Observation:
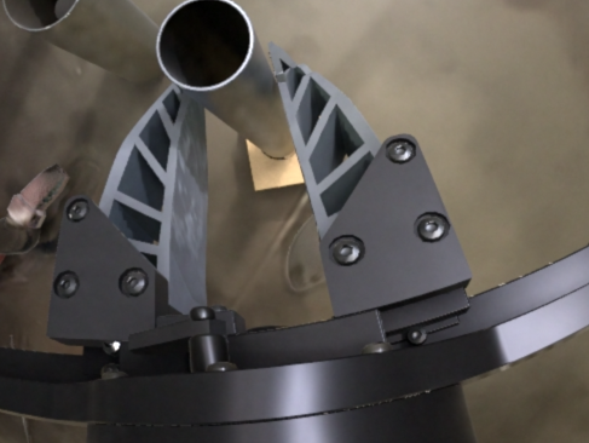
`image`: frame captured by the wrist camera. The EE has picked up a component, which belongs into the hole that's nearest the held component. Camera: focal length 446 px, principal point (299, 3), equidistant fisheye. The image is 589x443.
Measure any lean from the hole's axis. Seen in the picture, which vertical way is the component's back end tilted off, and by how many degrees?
Up, 6°
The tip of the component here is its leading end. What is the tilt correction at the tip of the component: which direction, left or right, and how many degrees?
Left, 4°
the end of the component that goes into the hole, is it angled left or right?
right
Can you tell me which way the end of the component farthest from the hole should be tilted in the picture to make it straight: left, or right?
Right
